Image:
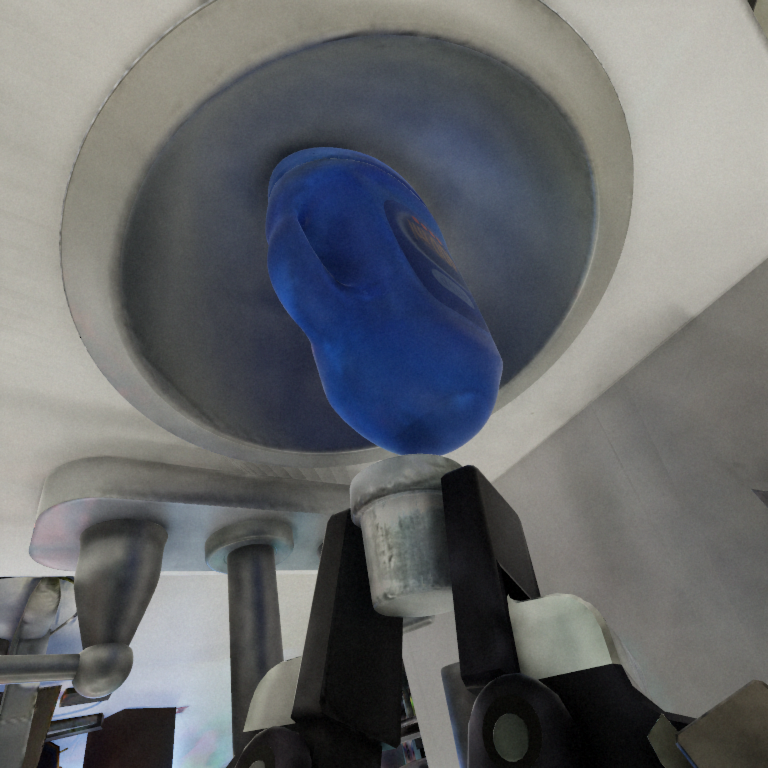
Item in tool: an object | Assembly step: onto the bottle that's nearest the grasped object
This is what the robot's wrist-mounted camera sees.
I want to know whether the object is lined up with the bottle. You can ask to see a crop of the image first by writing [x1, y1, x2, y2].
[270, 310, 600, 640]
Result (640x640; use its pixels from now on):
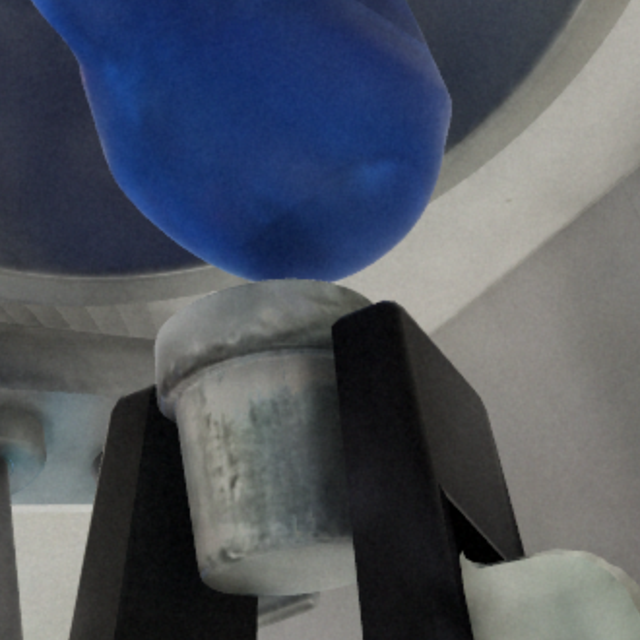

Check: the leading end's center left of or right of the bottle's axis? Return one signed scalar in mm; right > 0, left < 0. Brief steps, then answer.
Leading end at (268, 336), bottle at (317, 247)
Gap along the axis ≈ 10.4 mm
Pushed straight on, it lands at (244, 262)
Its miss has a component of 74.1 px left
Scale that way ≈ 8.31 px/mm
Offset = 74.1 / 8.31 = 8.9 mm
So: -8.9

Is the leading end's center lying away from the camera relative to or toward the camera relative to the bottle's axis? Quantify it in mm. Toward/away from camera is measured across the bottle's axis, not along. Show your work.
Leading end at (268, 336), bottle at (317, 247)
Gap along the axis ≈ 10.4 mm
Pushed straight on, it lands at (244, 262)
Its miss has a component of 11.0 px toward the camera
Scale that way ≈ 4.53 px/mm
Offset = 11.0 / 4.53 = 2.4 mm
So: 2.4 mm toward
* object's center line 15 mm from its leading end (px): (287, 471)
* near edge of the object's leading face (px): (243, 281)
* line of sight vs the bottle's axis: 58 degrees
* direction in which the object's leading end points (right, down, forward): [-0.09, -0.76, 0.64]
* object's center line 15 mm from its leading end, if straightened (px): (309, 465)
